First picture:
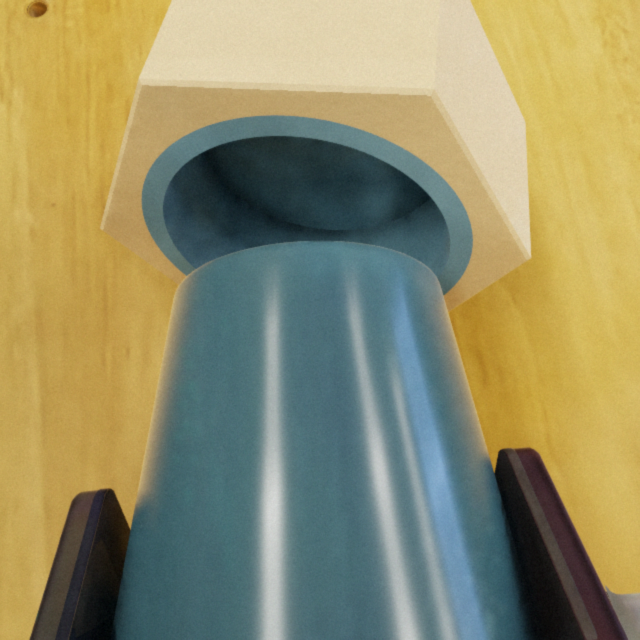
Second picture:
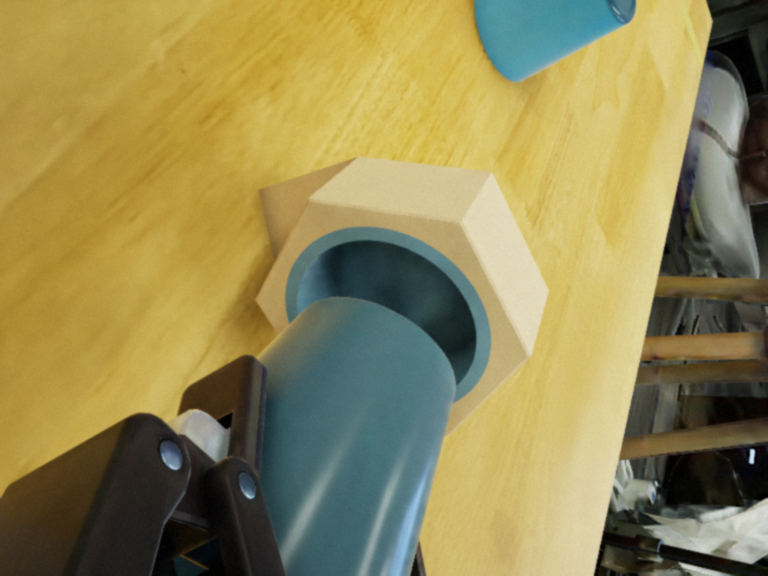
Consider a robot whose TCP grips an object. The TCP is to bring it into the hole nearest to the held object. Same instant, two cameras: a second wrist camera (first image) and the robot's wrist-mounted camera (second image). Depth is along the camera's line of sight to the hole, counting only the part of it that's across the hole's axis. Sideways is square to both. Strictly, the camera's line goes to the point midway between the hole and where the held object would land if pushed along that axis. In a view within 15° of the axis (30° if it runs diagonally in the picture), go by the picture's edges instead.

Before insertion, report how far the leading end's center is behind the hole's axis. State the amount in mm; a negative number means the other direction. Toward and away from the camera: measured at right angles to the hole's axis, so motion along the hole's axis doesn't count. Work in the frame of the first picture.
-3

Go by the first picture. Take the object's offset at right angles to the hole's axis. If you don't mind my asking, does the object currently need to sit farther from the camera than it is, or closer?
farther

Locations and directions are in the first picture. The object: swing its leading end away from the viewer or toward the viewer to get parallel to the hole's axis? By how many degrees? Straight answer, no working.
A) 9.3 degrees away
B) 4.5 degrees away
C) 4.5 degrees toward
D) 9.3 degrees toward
A

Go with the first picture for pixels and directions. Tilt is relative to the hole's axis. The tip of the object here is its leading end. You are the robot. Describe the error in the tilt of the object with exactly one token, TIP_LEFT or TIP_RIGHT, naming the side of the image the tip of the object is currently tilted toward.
TIP_LEFT

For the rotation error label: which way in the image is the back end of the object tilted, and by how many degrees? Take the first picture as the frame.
Right, 11.9°
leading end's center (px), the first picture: (307, 295)
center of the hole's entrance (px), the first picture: (304, 244)
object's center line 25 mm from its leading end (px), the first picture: (313, 412)
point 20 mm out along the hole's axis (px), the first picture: (290, 320)
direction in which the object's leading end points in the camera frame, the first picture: [-0.05, -0.95, 0.32]
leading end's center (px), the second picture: (376, 357)
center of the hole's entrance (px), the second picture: (382, 326)
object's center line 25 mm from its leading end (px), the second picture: (340, 419)
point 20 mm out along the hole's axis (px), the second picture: (360, 361)
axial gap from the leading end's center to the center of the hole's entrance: 15 mm
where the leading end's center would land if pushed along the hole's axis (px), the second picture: (391, 332)
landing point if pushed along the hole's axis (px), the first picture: (317, 240)

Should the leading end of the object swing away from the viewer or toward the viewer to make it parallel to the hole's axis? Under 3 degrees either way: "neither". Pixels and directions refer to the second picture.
away

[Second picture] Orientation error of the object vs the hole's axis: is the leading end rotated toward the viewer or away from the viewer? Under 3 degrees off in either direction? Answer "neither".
toward
